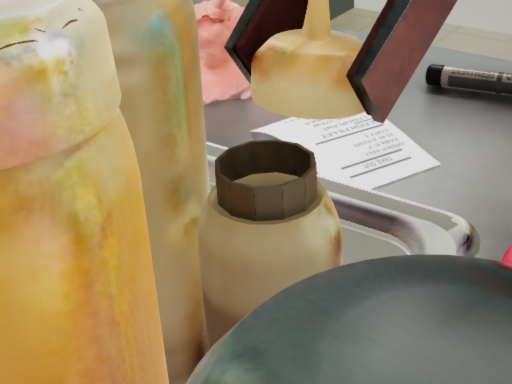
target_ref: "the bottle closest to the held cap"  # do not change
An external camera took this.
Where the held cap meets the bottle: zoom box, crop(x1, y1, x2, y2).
crop(120, 0, 430, 310)
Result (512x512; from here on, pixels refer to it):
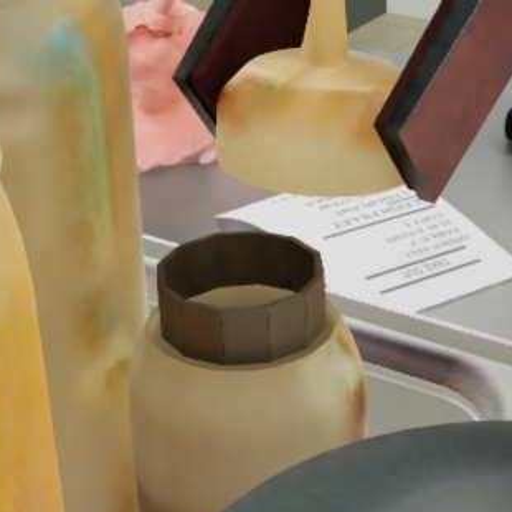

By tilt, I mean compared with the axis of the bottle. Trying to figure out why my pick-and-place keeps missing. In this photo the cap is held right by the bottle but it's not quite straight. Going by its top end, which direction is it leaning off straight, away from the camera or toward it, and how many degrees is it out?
Away from the camera, 4°

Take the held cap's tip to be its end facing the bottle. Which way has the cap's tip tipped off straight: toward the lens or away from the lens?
Toward the lens, by 4°.

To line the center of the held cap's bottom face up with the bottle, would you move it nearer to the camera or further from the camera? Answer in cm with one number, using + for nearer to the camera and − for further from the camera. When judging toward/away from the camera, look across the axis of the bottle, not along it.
-0.02

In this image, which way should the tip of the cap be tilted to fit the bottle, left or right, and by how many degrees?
Right, 5 degrees
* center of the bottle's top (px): (239, 268)
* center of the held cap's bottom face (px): (318, 161)
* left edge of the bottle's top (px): (155, 271)
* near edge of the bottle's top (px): (239, 310)
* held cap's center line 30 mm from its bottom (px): (326, 17)
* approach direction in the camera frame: [0.05, 0.86, 0.50]
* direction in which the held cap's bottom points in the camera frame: [-0.03, 0.89, 0.45]
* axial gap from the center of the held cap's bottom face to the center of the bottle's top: 2.41 cm
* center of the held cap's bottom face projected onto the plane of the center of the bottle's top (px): (320, 265)
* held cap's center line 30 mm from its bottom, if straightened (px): (315, 20)
